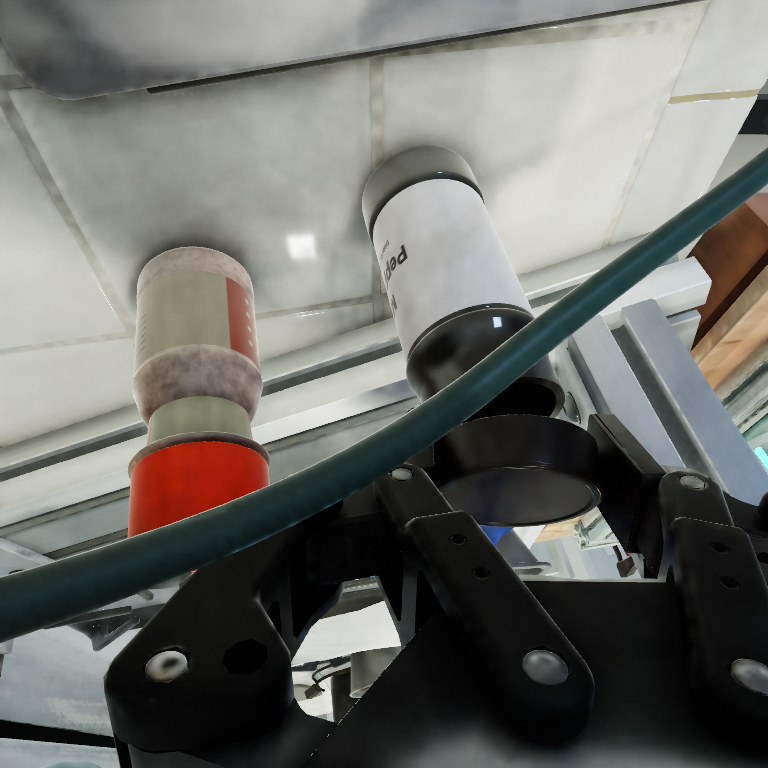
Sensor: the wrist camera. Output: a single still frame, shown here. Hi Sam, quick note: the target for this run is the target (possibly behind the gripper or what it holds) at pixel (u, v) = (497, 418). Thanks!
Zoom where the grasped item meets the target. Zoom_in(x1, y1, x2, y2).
zoom_in(330, 280, 640, 590)
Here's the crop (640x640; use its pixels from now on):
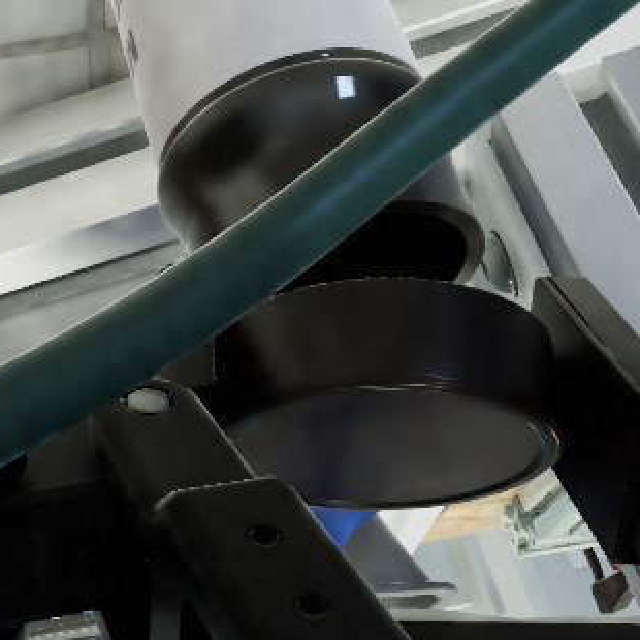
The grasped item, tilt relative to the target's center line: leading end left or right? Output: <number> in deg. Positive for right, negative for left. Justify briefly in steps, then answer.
Leading end at (375, 357)
10 mm back along its center line: (379, 427)
If it were straight, that would be at (400, 425)
The difference has a component of 19.9 px left
At about 7.8 px/mm, that's 19.9 / 7.8 = 2.6 mm
Its tail end leans asin(2.6 / 10) = 15° that way, so its leading end points right
Final answer: 15
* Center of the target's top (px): (345, 286)
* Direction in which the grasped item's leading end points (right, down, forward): [0.06, -0.85, 0.53]
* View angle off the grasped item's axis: 65°
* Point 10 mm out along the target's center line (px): (368, 348)
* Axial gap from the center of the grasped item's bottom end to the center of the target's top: 11.6 mm
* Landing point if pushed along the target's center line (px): (348, 284)
